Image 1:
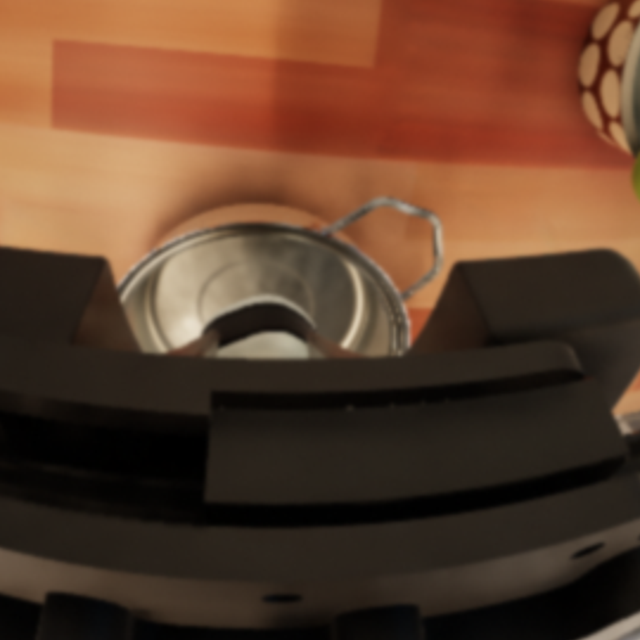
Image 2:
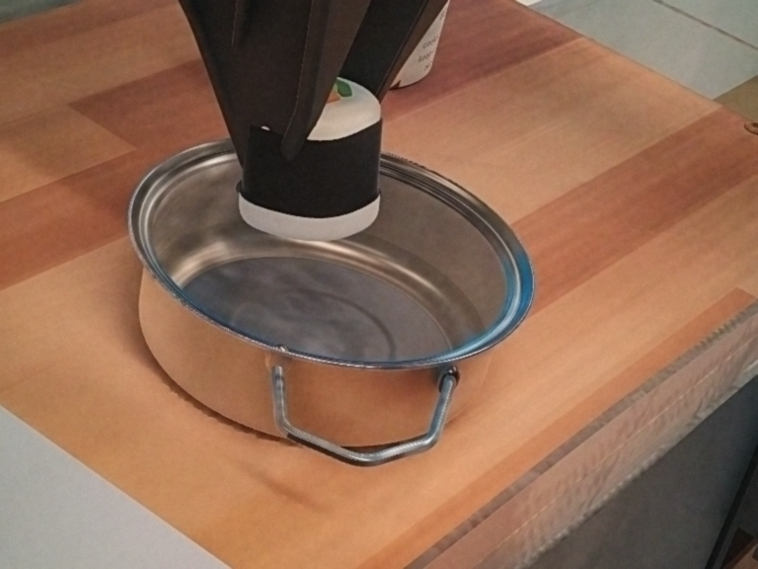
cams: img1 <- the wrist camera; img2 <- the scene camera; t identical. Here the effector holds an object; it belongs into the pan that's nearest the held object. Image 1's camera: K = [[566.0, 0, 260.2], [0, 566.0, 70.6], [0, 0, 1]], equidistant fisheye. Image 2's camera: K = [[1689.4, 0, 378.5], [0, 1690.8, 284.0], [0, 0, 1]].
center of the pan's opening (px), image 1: (256, 359)
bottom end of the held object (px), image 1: (258, 343)
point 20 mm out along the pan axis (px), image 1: (256, 401)
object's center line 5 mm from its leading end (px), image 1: (259, 351)
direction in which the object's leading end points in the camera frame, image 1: [-0.02, 0.01, 1.00]
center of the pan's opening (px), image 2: (335, 240)
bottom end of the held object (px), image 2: (309, 212)
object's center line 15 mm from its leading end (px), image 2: (312, 155)
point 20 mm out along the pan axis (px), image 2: (351, 169)
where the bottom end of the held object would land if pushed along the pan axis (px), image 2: (307, 223)
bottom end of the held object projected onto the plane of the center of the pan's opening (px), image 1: (258, 337)

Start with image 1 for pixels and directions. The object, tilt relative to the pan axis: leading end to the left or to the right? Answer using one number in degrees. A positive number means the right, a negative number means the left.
-1

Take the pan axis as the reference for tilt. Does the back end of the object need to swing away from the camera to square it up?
Yes

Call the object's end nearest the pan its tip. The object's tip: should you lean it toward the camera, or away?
toward

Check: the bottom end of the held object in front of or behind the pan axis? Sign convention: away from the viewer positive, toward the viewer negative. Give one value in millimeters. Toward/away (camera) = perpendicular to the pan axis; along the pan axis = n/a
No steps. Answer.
-8.8

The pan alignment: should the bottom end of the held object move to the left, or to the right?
left

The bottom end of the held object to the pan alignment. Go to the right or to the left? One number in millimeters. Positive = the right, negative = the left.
-0.9
